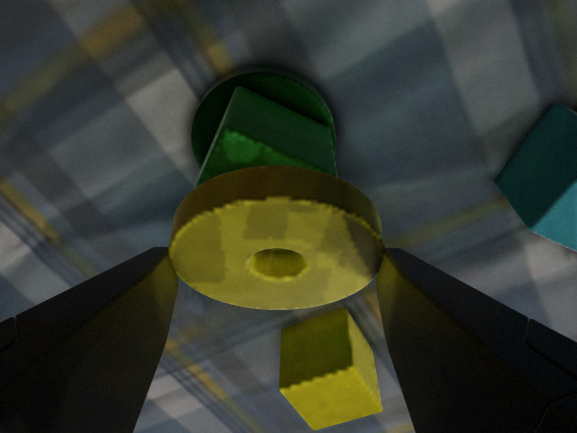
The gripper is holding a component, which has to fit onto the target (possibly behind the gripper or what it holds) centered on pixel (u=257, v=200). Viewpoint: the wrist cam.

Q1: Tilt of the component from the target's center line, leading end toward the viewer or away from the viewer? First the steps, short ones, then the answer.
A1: If it were straight, the component would be seen about 36° from end-on
It's seen about 56° from end-on
Its back end leans 56 - 36 = 20° away from the viewer, so its leading end points toward the viewer
=> Toward
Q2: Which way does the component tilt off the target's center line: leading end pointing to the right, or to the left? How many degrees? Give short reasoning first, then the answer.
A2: Leading end at (277, 233)
10 mm back along its center line: (277, 274)
If it were straight, that would be at (275, 262)
The difference has a component of 2.9 px to the right
At about 4.99 px/mm, that's 2.9 / 4.99 = 0.6 mm
Its back end leans asin(0.6 / 10) = 3° that way, so its leading end points to the left
=> 3° left
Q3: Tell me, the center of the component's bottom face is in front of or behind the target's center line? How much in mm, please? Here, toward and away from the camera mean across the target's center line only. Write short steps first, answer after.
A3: Leading end at (277, 233), target at (257, 200)
Gap along the axis ≈ 16.3 mm
Pushed straight on, it lands at (279, 194)
Its miss has a component of 8.5 px toward the viewer
Scale that way ≈ 3.47 px/mm
Offset = 8.5 / 3.47 = 2.4 mm
=> 2.4 mm in front
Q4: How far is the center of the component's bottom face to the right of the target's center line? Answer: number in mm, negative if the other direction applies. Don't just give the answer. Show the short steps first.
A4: Leading end at (277, 233), target at (257, 200)
Gap along the axis ≈ 16.3 mm
Pushed straight on, it lands at (279, 194)
Its miss has a component of 22.1 px to the right
Scale that way ≈ 4.06 px/mm
Offset = 22.1 / 4.06 = 5.4 mm
=> 5.4
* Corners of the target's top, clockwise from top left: (222, 123), (340, 176), (285, 264), (179, 223)
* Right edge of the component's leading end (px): (377, 238)
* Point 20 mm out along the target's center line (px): (250, 250)
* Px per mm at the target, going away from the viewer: 3.4
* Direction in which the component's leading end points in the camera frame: [-0.01, -0.81, 0.59]
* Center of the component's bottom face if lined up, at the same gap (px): (251, 240)
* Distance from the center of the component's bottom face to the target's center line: 6.0 mm
